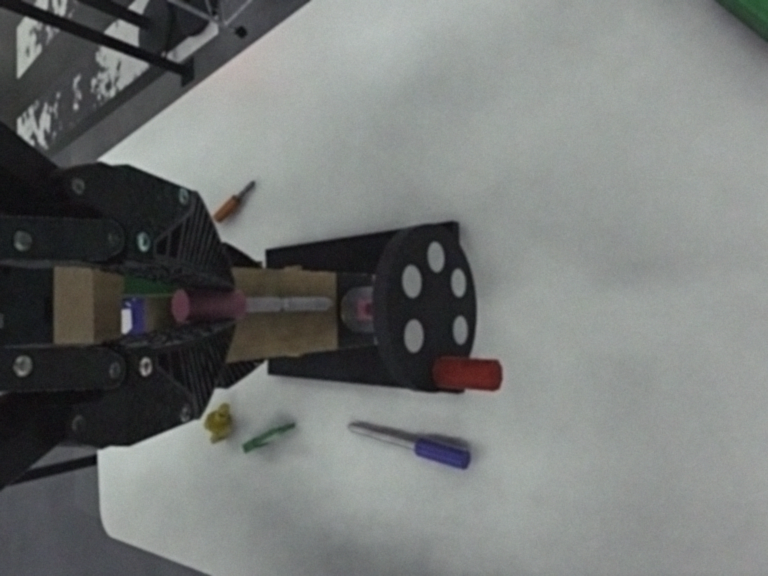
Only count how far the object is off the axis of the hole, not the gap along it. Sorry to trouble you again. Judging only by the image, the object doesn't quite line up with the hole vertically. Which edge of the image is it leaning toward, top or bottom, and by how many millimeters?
Top, 4 mm
